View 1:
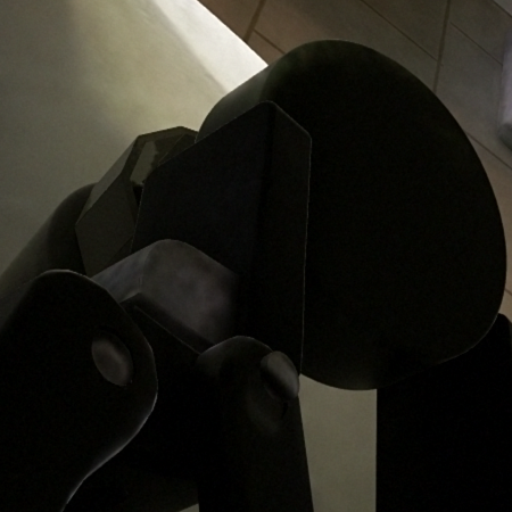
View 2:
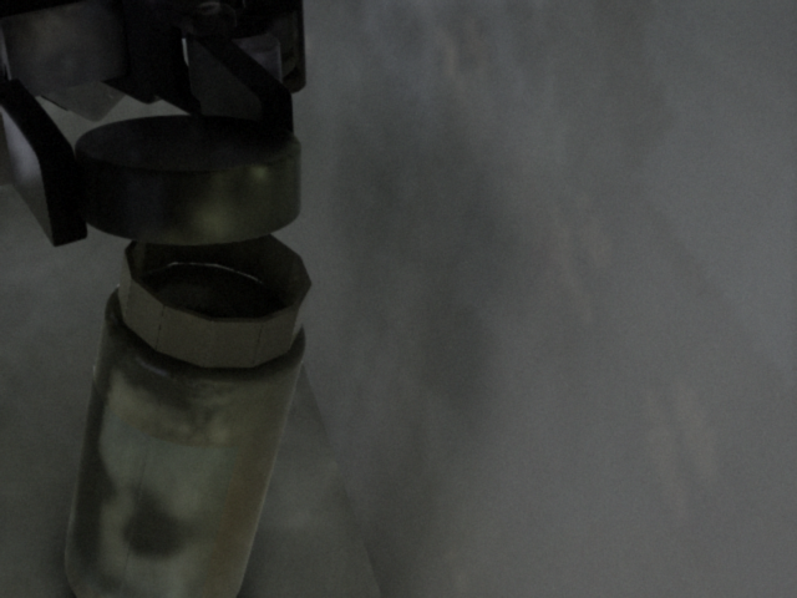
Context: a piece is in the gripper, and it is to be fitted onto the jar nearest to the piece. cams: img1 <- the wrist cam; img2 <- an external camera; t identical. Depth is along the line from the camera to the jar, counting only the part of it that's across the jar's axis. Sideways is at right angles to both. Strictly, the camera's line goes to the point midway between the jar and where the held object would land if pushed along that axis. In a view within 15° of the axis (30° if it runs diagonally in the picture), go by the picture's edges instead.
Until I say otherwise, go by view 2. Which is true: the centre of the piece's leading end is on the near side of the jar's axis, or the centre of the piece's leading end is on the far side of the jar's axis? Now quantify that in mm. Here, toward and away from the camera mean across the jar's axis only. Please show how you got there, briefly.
View 2: leading end at (191, 209), jar at (219, 266)
View 1: leading end at (319, 234), jar at (240, 232)
Let g be the gap along the axis, d the offset away from view 2's camera, and s the offset to the right in view 2
s ≈ -7.8 mm
In view 2 it looks 10.1 mm out along the axis: 0.84 g + 0.55 d + 0.01 s = 10.1
In view 1 it looks 7.1 mm out along the axis: 0.84 g - 0.54 d + 0.01 s = 7.1
Solving: g = 10.3 mm, d = 2.8 mm
Answer: 2.8 mm to the far side

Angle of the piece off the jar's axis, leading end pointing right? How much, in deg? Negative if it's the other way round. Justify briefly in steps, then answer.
Leading end at (191, 209)
10 mm back along its center line: (190, 162)
If it were straight, that would be at (199, 167)
The difference has a component of 10.1 px left
At about 5.11 px/mm, that's 10.1 / 5.11 = 2.0 mm
Its top leans asin(2.0 / 10) = 12° that way, so its leading end points right
Answer: 12

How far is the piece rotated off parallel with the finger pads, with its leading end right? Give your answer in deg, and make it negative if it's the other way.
-8

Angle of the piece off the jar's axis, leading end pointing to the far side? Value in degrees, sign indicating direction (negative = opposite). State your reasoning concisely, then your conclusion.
Leading end at (191, 209)
10 mm back along its center line: (190, 162)
If it were straight, that would be at (199, 167)
The difference has a component of 5.1 px to the far side
At about 2.47 px/mm, that's 5.1 / 2.47 = 2.1 mm
Its top leans asin(2.1 / 10) = 12° that way, so its leading end points to the near side
Answer: -12
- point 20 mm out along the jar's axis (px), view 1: (329, 140)
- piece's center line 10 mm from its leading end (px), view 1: (370, 206)
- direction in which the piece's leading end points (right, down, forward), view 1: [-0.69, 0.36, 0.63]
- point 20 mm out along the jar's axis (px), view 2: (236, 183)
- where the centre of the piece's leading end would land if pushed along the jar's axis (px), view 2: (183, 252)
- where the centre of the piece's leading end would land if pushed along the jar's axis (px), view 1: (273, 280)
